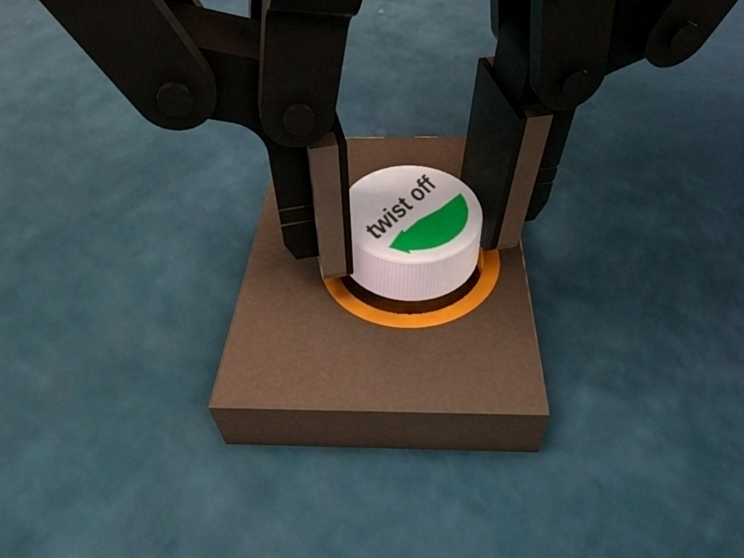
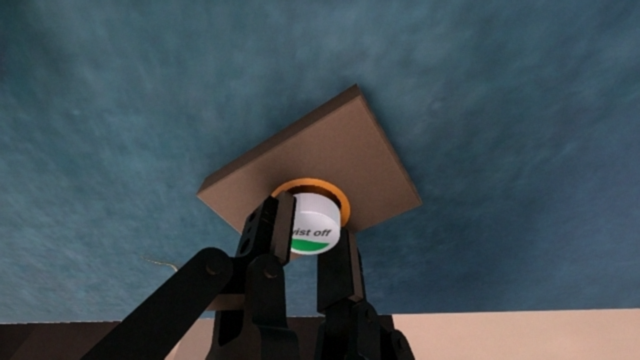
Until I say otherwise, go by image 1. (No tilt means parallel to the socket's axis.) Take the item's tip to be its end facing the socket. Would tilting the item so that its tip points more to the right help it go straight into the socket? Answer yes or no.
yes
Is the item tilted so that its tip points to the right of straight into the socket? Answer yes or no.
no
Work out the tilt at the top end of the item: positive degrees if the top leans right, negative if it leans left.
+3°
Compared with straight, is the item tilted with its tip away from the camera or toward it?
It's tilted with its tip away from the camera.
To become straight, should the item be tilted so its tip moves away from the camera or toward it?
It should be tilted so its tip moves toward the camera.
